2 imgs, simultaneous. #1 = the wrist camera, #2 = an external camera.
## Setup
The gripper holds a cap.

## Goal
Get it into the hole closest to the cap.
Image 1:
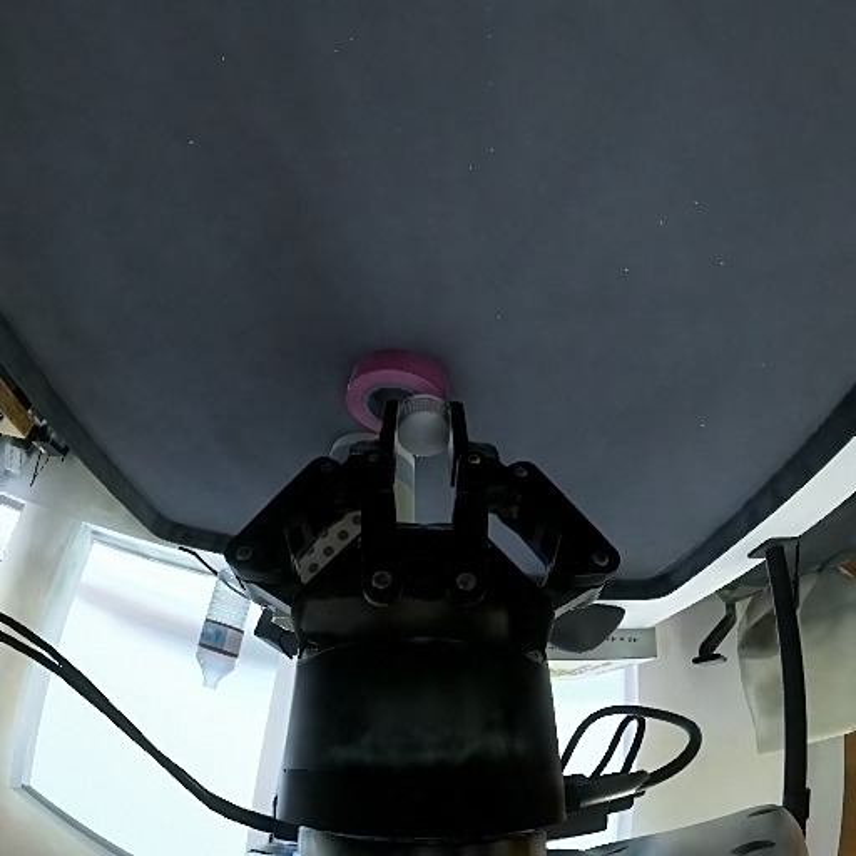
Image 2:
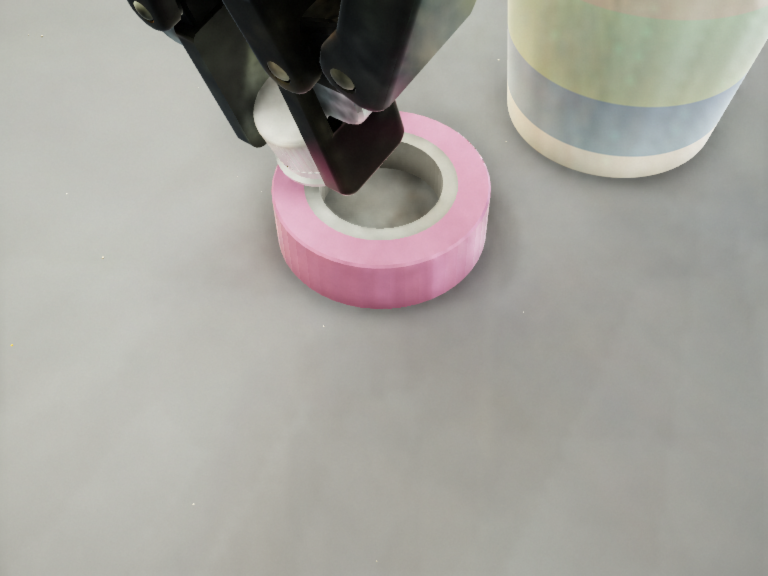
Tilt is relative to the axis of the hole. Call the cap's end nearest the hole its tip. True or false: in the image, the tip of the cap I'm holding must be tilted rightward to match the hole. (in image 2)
False
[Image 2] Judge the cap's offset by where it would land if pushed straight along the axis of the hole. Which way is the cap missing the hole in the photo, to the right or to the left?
It's missing it to the left.
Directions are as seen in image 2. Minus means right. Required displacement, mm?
-11.6 mm
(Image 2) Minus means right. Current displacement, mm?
11.6 mm
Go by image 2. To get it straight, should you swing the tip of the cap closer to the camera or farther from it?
closer
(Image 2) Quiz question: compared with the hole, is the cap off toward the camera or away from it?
Away from it
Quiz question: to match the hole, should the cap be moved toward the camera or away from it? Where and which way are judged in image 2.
Toward it
